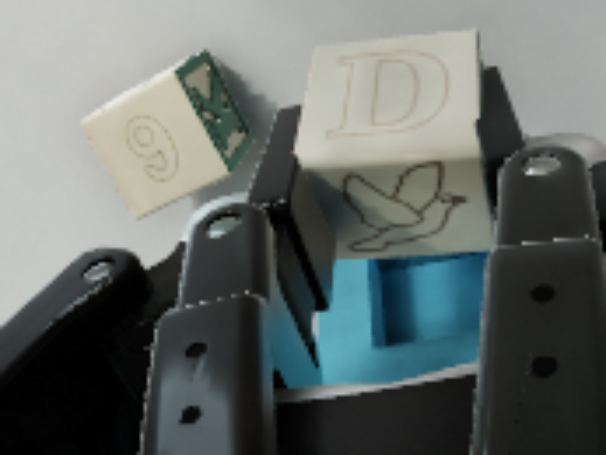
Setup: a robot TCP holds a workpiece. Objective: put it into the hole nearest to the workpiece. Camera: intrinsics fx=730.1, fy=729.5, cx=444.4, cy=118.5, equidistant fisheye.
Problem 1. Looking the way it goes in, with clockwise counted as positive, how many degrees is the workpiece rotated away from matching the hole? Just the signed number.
+8
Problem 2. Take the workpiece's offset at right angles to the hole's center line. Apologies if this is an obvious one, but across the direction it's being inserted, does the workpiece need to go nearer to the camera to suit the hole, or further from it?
nearer
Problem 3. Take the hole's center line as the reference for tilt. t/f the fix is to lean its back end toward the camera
false
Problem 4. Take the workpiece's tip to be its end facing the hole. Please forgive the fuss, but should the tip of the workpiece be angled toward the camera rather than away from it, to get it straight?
Yes
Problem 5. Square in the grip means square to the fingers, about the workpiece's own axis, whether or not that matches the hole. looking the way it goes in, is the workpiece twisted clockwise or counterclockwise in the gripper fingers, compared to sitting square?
clockwise
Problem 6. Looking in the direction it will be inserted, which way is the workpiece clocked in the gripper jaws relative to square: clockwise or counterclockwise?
Clockwise
